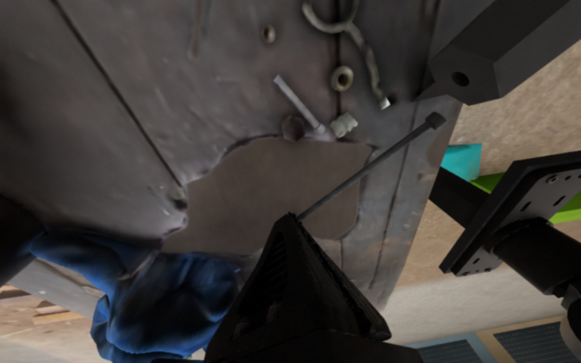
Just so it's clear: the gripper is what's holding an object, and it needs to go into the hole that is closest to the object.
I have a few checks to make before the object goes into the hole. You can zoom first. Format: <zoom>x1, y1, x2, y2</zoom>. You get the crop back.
<zoom>350, 20, 520, 190</zoom>
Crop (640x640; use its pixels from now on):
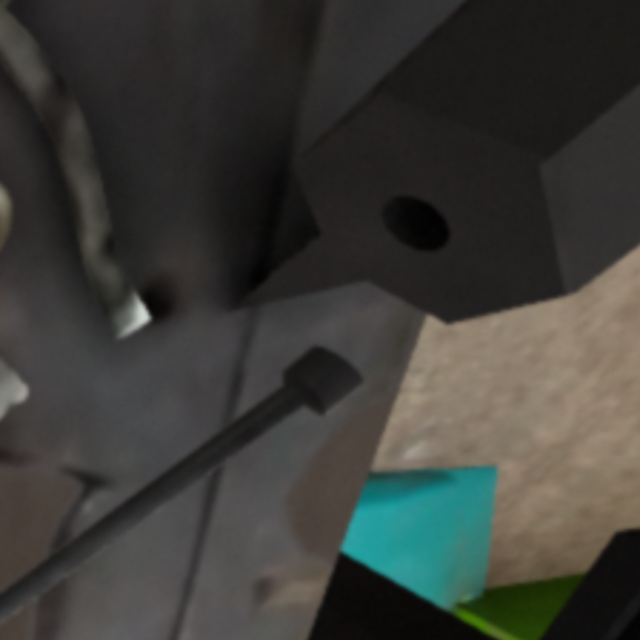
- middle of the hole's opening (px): (414, 224)
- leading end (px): (338, 364)
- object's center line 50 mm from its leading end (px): (6, 609)
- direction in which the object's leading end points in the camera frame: [0.68, -0.61, -0.41]
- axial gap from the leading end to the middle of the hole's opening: 16.4 mm
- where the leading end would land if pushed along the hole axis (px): (478, 252)
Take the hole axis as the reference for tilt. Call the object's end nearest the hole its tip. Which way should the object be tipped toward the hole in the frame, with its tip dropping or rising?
rising
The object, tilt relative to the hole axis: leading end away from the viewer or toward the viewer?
toward
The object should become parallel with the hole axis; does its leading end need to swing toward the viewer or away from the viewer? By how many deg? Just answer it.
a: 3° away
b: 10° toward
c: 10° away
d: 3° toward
a
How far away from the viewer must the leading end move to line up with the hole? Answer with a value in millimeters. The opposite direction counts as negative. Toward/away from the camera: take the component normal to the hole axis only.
2.5
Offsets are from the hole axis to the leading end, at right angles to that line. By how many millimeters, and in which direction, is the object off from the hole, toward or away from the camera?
2.5 mm toward the camera
